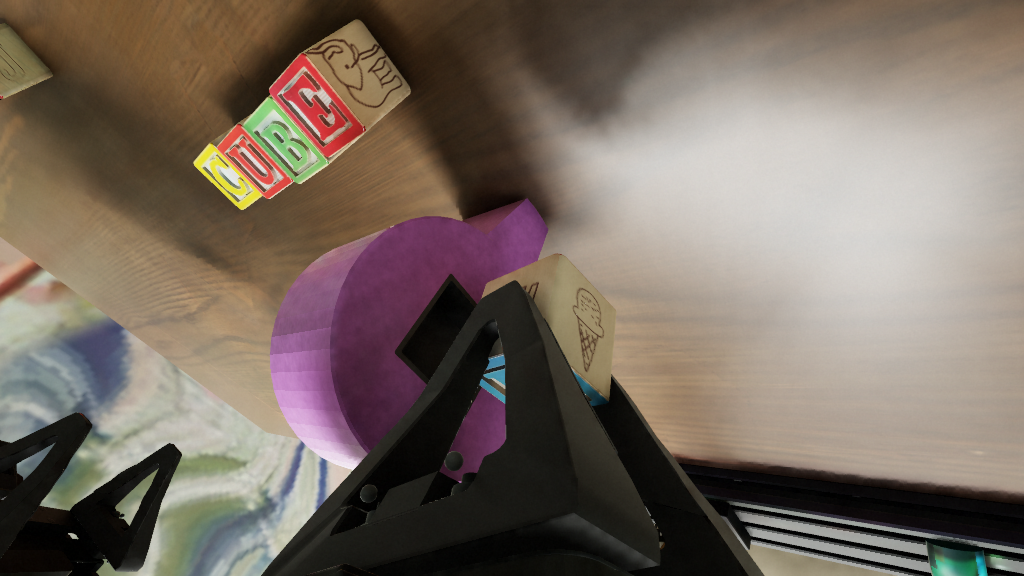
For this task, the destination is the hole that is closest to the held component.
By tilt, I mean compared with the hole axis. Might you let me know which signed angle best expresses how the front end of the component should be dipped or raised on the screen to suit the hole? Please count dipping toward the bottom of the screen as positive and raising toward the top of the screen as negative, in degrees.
-10°

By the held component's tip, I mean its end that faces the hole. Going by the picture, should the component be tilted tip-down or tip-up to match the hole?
tip-up

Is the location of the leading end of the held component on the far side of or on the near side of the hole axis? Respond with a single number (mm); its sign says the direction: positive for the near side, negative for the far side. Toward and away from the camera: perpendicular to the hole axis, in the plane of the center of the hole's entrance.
0.2

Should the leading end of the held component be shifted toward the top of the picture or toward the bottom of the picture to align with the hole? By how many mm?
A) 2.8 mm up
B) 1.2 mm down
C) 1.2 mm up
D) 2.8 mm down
A

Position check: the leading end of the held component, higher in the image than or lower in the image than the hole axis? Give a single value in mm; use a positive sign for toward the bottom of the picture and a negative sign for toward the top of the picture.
2.8

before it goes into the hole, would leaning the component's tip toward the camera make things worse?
yes

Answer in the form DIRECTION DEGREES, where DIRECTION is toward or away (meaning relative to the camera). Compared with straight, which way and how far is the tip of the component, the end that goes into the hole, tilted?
toward 3

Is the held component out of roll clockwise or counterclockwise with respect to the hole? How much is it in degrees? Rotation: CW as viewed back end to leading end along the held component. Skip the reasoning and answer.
8 degrees counterclockwise

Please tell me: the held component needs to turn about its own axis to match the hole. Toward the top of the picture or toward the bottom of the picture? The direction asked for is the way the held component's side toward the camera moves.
Up

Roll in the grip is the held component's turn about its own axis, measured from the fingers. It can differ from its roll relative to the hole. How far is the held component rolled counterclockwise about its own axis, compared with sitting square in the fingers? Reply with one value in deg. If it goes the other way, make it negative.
0

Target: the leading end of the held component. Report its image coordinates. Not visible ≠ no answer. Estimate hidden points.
[503, 350]

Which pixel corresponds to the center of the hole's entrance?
[457, 345]

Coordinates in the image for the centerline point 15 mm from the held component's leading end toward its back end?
[542, 339]

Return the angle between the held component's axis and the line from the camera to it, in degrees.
50

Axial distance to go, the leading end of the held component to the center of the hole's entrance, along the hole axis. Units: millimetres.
21.5 mm

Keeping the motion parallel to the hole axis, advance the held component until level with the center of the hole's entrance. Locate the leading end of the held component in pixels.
[457, 354]
